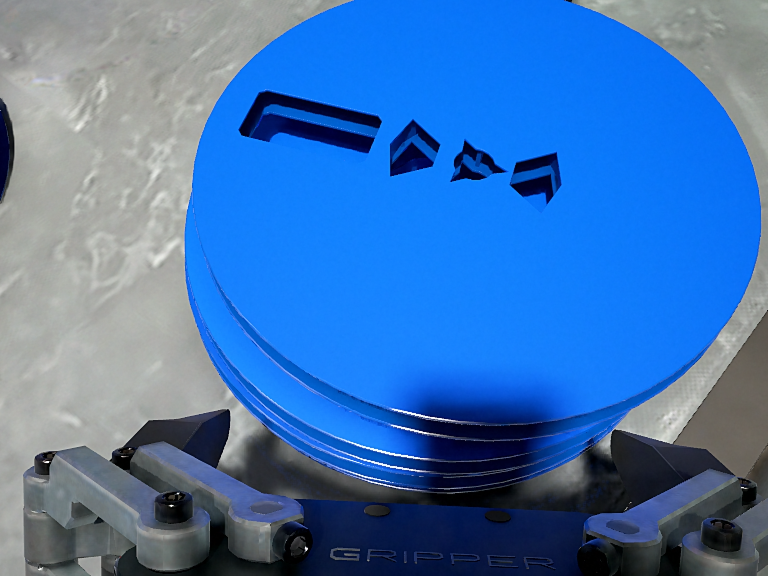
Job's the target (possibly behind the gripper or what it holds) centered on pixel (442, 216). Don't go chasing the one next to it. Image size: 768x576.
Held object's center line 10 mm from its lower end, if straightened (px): [474, 167]
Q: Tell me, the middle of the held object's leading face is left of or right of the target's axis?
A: Right
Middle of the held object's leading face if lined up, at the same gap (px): [446, 184]
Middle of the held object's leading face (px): [470, 187]
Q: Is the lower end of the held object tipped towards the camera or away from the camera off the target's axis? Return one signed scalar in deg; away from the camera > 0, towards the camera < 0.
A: -1
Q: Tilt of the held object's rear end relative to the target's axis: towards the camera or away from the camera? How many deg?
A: 1° away
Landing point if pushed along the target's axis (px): [465, 218]
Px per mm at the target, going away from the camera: 2.3
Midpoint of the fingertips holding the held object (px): [466, 28]
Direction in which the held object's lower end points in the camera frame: [-0.01, 0.54, 0.84]
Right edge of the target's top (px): [703, 252]
